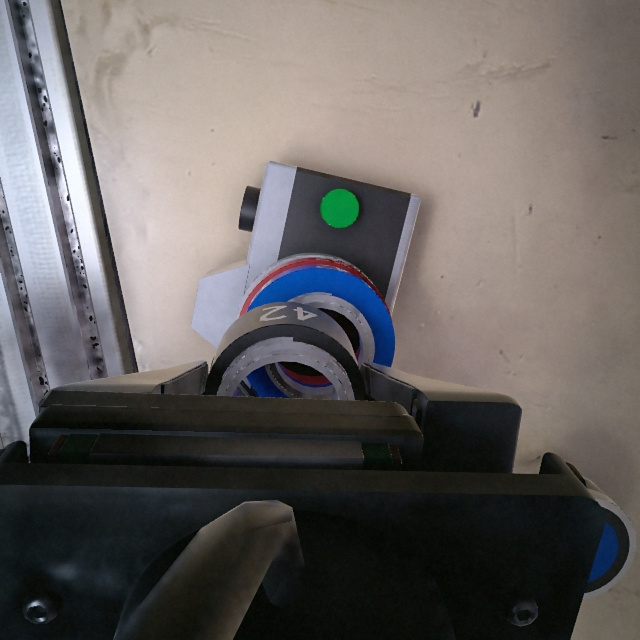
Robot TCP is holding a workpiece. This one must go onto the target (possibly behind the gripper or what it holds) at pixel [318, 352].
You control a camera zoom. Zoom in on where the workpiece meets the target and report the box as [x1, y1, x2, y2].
[160, 200, 420, 460]
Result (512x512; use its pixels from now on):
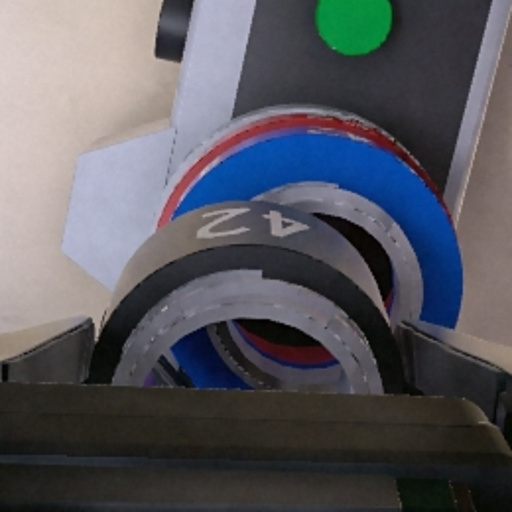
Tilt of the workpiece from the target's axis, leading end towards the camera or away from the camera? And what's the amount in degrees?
Towards, 5 degrees
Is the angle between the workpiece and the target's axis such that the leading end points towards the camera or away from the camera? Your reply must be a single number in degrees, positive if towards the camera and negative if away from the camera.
5
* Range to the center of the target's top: 20.9 cm
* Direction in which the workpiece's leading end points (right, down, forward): [-0.06, -0.29, 0.95]
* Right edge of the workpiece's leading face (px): (384,323)
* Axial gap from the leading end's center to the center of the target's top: 7.2 mm
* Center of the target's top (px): (312,300)
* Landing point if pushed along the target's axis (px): (247,321)
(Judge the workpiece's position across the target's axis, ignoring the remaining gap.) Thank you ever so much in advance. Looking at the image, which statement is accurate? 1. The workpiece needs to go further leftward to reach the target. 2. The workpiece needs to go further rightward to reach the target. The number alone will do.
2
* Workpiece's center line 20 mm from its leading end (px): (247,378)
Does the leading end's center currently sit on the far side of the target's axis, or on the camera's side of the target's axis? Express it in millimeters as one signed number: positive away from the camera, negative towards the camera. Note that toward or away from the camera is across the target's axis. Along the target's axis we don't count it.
3.2
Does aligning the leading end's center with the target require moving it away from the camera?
No
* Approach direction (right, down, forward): [-0.05, -0.21, 0.98]
